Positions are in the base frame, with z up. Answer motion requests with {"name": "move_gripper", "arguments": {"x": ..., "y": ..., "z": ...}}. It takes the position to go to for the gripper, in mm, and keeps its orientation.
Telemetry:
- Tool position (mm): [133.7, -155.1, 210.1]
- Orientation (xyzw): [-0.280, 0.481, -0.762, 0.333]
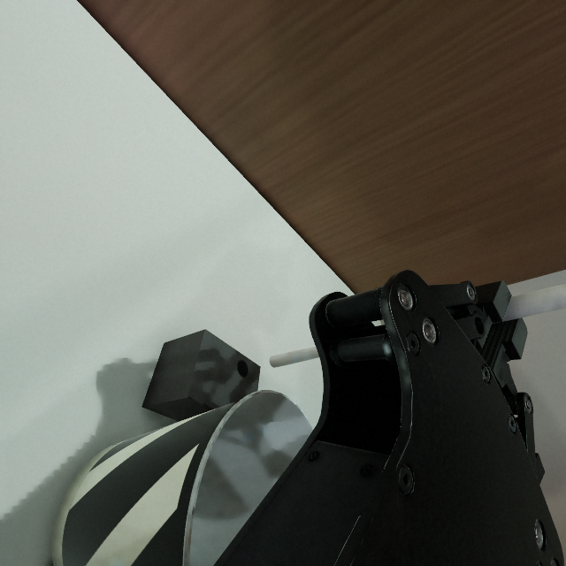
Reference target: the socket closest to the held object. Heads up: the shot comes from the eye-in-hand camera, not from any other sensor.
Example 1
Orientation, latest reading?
[-0.280, 0.481, -0.762, 0.333]
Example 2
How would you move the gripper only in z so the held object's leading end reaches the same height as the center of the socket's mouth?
{"name": "move_gripper", "arguments": {"x": 133.7, "y": -155.1, "z": 188.7}}
